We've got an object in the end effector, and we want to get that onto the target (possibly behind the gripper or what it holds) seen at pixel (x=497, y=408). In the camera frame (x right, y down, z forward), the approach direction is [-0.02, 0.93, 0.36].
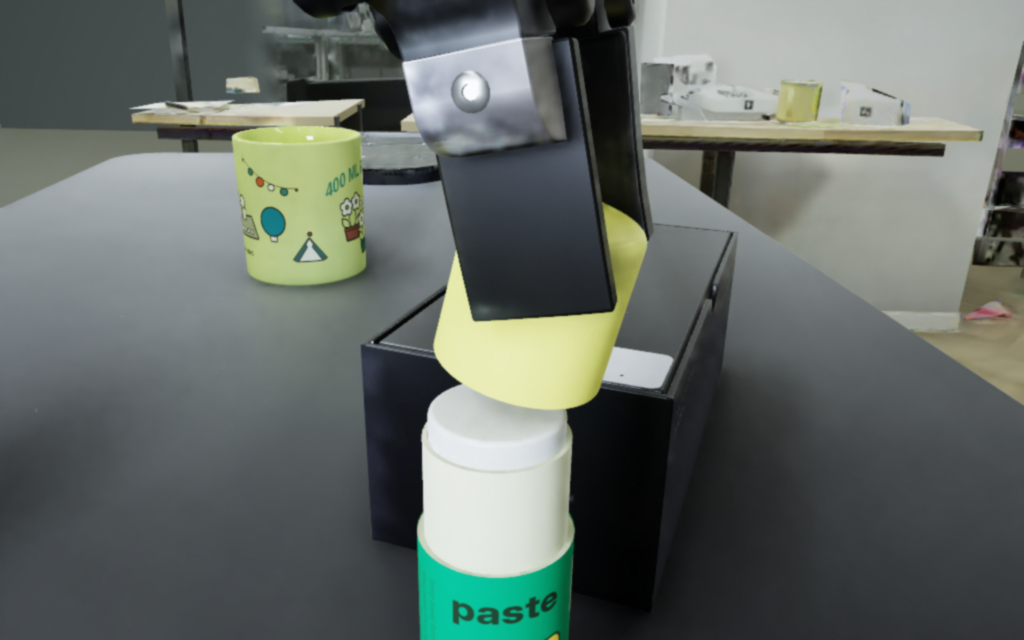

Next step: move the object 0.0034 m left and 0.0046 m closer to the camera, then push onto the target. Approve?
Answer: Not yet. Tilt the object's upper end 13° left and 4° farther from the camera, pivoting on its lower end. Then make that move, and slide it straight on.
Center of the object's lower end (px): x=517, y=361
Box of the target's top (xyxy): [426, 377, 567, 444]
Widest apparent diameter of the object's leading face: 172 px
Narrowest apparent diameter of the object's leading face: 78 px
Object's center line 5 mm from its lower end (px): x=524, y=337
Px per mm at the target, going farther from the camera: 2.6
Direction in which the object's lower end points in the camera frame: [-0.24, 0.88, 0.41]
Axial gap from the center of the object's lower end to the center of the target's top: 0.0070 m
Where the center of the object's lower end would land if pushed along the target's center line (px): x=516, y=396
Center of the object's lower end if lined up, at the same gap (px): x=498, y=372
